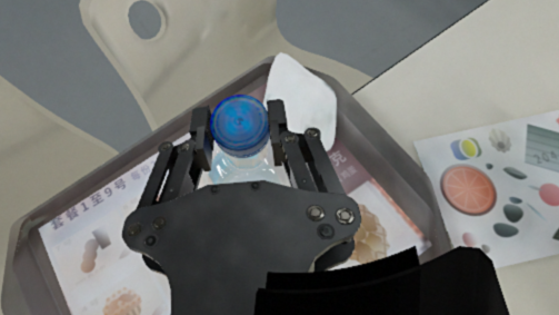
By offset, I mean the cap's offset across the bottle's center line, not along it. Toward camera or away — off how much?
3.7 mm away from the camera.

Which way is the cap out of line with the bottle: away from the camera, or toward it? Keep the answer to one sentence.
It is out of line away from the camera.

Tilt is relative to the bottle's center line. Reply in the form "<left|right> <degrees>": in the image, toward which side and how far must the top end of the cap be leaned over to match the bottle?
right 5

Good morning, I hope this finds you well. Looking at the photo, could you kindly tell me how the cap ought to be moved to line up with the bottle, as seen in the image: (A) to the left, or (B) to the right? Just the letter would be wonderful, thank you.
B

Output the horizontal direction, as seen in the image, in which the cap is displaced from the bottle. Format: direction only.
left

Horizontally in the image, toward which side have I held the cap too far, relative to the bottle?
The left.
